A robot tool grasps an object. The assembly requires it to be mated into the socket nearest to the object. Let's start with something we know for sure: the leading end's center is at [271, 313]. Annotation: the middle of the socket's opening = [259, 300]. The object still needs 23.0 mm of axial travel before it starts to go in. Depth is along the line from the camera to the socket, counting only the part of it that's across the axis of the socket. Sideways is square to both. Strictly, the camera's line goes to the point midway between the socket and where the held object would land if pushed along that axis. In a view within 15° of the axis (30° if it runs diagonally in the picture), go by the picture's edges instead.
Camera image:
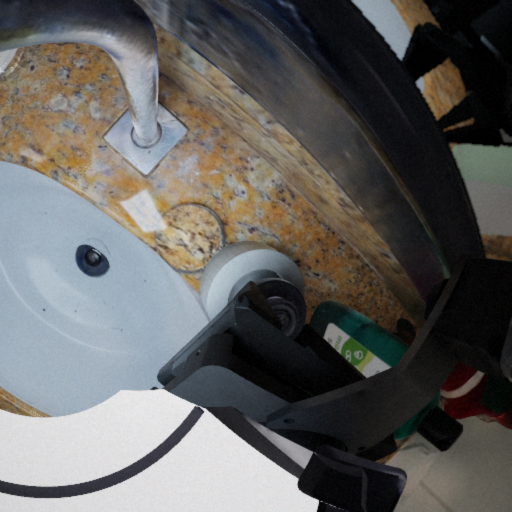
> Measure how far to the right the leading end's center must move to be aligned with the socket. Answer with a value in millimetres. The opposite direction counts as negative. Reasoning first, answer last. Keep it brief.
Leading end at [271, 313], socket at [259, 300]
Gap along the axis ≈ 23.0 mm
Pushed straight in, it lands at [259, 300]
Its miss has a component of 0.0 px to the left
Scale that way ≈ 1.3 px/mm
Offset = 0.0 / 1.3 = 0.0 mm
So: 0.0
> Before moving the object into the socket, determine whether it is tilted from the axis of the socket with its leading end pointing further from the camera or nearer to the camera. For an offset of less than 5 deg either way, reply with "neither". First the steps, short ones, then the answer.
If it were straight, the object would be seen about 36° from end-on
It's seen about 23° from end-on
Its back end leans 36 - 23 = 13° nearer to the camera, so its leading end points further from the camera
So: further
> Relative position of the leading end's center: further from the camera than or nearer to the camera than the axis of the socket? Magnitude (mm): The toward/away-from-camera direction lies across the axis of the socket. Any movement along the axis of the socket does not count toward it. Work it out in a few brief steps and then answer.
Leading end at [271, 313], socket at [259, 300]
Gap along the axis ≈ 23.0 mm
Pushed straight in, it lands at [259, 300]
Its miss has a component of 0.4 px nearer to the camera
Scale that way ≈ 1.1 px/mm
Offset = 0.4 / 1.1 = 0.4 mm
So: nearer, 0.4 mm
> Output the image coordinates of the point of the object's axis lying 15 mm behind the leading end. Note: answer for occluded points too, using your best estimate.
[278, 319]
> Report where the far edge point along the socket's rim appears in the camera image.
[277, 319]
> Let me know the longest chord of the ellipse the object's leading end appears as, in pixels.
72 px
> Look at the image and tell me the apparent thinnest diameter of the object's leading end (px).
66 px
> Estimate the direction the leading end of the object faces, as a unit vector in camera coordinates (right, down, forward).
[-0.26, -0.03, 0.97]
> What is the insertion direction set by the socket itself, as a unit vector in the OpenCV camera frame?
[-0.35, -0.24, 0.90]
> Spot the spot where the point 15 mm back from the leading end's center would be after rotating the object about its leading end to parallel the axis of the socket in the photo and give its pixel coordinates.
[280, 323]
